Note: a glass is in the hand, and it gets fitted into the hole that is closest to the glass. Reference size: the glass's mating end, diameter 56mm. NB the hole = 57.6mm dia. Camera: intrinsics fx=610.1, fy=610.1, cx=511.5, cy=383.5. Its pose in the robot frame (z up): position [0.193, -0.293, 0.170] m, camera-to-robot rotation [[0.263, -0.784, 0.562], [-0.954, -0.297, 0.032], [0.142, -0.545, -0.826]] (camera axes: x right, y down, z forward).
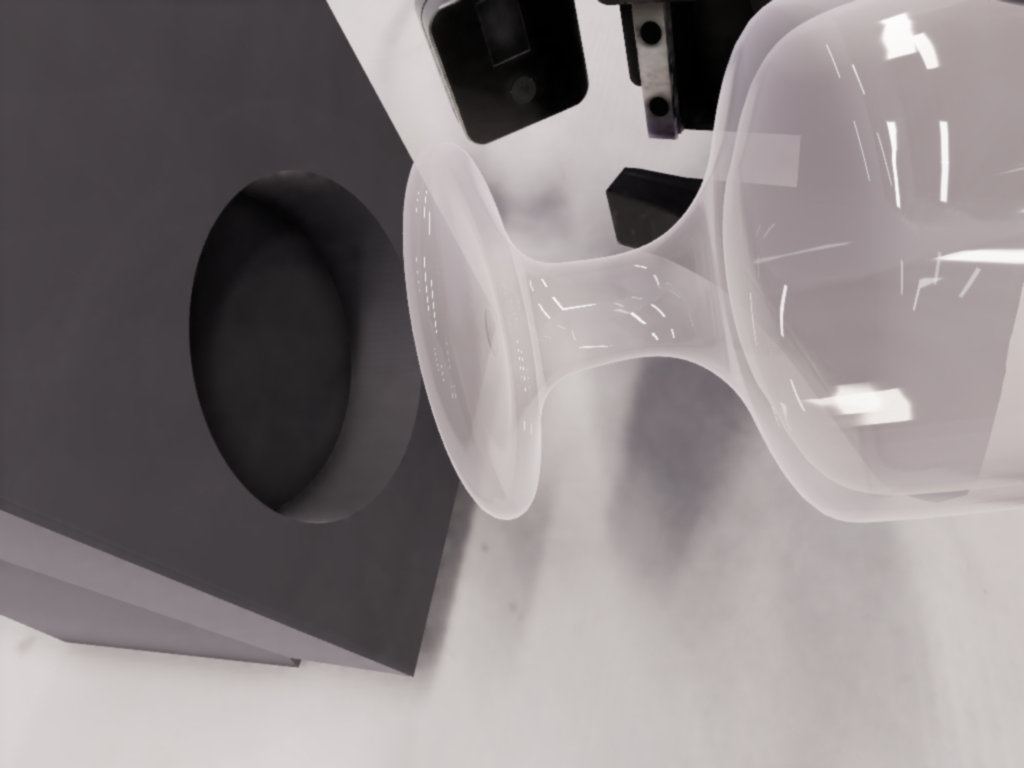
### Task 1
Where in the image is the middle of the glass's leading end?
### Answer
(472, 335)
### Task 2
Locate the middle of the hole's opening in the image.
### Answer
(335, 348)
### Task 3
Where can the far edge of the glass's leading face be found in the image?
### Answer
(508, 336)
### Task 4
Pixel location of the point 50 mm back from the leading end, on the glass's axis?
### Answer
(820, 270)
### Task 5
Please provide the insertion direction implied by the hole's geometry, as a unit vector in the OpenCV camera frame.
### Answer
[-0.93, 0.04, 0.37]
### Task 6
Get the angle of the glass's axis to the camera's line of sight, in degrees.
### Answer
76°
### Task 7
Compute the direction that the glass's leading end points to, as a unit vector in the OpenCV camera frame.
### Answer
[-0.97, 0.16, 0.20]
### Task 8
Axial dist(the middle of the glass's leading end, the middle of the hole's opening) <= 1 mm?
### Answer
No
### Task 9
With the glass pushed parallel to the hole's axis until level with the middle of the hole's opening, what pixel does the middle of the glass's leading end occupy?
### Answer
(334, 346)
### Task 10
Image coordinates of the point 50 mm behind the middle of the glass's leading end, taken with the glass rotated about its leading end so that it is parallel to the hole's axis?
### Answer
(839, 308)
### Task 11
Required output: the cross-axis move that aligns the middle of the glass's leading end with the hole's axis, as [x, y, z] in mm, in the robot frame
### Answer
[-0.2, -0.2, -0.3]
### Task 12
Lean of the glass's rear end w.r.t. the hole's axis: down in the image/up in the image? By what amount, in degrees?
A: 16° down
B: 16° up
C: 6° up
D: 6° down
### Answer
C
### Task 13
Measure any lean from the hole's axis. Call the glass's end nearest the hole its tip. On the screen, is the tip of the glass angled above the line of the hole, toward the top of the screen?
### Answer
No
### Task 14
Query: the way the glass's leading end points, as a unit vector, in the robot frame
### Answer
[-0.27, 0.88, -0.39]
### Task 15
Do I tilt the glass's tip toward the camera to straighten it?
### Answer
No.
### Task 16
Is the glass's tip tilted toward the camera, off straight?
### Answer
Yes.
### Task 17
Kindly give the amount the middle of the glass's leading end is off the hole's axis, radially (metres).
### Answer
0.000 m
